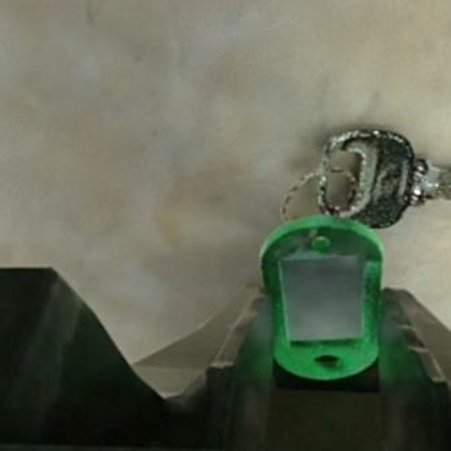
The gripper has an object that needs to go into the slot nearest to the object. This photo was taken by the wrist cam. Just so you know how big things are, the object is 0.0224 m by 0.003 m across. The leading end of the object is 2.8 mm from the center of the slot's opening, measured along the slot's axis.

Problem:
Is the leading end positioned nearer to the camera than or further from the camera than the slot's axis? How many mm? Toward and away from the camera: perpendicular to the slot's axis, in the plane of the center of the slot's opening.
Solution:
Further, 0.3 mm

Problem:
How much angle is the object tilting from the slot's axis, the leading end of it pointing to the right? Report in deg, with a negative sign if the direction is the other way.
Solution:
-1

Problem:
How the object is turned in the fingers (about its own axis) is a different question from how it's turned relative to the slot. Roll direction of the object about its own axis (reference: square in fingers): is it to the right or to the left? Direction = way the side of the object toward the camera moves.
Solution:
Right

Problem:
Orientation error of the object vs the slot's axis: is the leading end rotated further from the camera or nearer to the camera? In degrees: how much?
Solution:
Nearer, 5°

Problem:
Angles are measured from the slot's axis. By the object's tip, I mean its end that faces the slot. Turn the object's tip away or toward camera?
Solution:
away

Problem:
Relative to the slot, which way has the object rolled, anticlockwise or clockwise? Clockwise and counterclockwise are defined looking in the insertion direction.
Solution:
Anticlockwise

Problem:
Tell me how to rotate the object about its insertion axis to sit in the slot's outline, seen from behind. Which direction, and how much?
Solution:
Clockwise, 6 degrees
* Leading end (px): (327, 375)
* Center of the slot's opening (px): (326, 382)
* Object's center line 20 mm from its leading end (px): (324, 321)
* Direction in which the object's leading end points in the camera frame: [0.06, 0.62, 0.78]
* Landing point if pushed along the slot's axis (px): (327, 380)
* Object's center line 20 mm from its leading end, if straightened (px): (323, 328)
